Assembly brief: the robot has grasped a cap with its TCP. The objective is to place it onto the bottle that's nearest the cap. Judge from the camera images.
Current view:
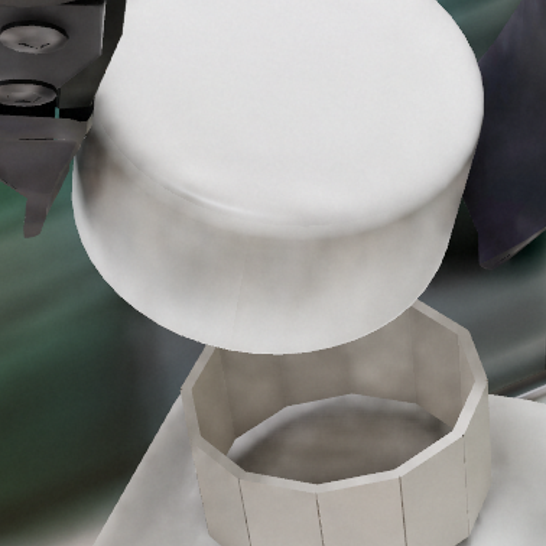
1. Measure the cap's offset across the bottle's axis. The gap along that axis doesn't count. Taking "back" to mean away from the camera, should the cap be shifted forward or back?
forward

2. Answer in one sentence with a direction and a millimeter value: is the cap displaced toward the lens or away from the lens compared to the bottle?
It is displaced 0.7 mm away from the lens.

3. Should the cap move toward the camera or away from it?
toward

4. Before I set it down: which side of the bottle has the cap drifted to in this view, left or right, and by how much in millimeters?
Left, 5.4 millimeters

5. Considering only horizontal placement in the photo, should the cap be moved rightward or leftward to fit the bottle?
It should be moved rightward.

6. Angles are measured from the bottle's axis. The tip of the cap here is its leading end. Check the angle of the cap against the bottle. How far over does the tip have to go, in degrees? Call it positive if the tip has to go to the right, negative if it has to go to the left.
+14.1°

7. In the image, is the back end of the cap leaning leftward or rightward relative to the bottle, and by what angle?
Rightward, 14.1°

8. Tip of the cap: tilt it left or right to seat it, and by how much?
Right by 14.1°

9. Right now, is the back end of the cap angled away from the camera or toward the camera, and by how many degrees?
Toward the camera, 14.0 degrees

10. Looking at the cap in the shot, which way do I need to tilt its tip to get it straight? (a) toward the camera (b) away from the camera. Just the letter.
a
